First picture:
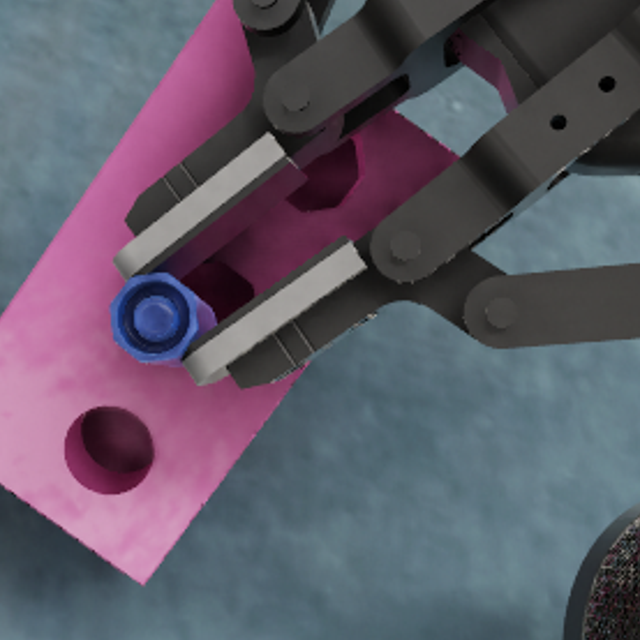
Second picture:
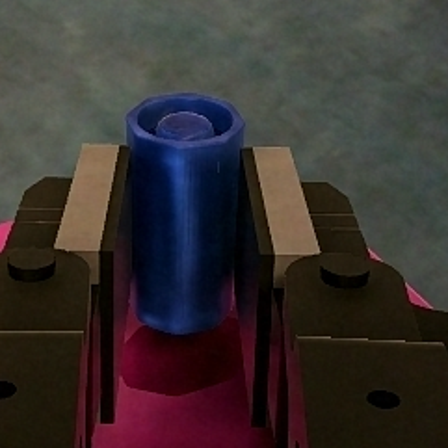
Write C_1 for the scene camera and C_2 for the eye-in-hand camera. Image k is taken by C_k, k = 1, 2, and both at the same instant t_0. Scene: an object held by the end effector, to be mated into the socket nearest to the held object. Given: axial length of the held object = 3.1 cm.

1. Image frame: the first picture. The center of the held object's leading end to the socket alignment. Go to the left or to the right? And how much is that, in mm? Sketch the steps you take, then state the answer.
Leading end at (181, 330), socket at (209, 310)
Gap along the axis ≈ 3.8 mm
Pushed straight in, it lands at (182, 328)
Its miss has a component of 26.5 px to the left
Scale that way ≈ 4.73 px/mm
Offset = 26.5 / 4.73 = 5.6 mm
Final answer: Right, 5.6 mm
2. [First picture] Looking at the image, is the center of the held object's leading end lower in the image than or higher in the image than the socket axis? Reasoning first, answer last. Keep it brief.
Leading end at (181, 330), socket at (209, 310)
Gap along the axis ≈ 3.8 mm
Pushed straight in, it lands at (182, 328)
Its miss has a component of 18.1 px toward the bottom of the picture
Scale that way ≈ 4.72 px/mm
Offset = 18.1 / 4.72 = 3.8 mm
Final answer: Lower
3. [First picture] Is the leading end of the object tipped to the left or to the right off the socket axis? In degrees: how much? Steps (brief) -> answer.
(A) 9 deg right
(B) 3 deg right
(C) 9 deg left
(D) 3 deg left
Leading end at (181, 330)
30 mm back along its center line: (154, 317)
If it were straight, that would be at (163, 349)
The difference has a component of 9.9 px to the left
At about 5.59 px/mm, that's 9.9 / 5.59 = 1.8 mm
Its tail end leans asin(1.8 / 30) = 3° that way, so its leading end points to the right
Final answer: B
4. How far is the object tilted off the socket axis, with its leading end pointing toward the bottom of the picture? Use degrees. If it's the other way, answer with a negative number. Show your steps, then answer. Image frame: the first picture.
Leading end at (181, 330)
30 mm back along its center line: (154, 317)
If it were straight, that would be at (163, 349)
The difference has a component of 31.8 px toward the top of the picture
At about 5.59 px/mm, that's 31.8 / 5.59 = 5.7 mm
Its tail end leans asin(5.7 / 30) = 11° that way, so its leading end points toward the bottom of the picture
Final answer: 11
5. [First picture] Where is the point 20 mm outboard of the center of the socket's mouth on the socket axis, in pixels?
(201, 320)
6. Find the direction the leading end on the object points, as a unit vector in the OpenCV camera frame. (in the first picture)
[0.14, 0.07, 0.99]
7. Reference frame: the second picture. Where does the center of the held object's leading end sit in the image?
(180, 303)
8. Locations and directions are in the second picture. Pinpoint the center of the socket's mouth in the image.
(183, 351)
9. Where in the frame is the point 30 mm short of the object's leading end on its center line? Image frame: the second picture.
(185, 125)
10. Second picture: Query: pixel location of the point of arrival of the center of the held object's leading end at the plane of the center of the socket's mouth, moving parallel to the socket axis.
(185, 325)
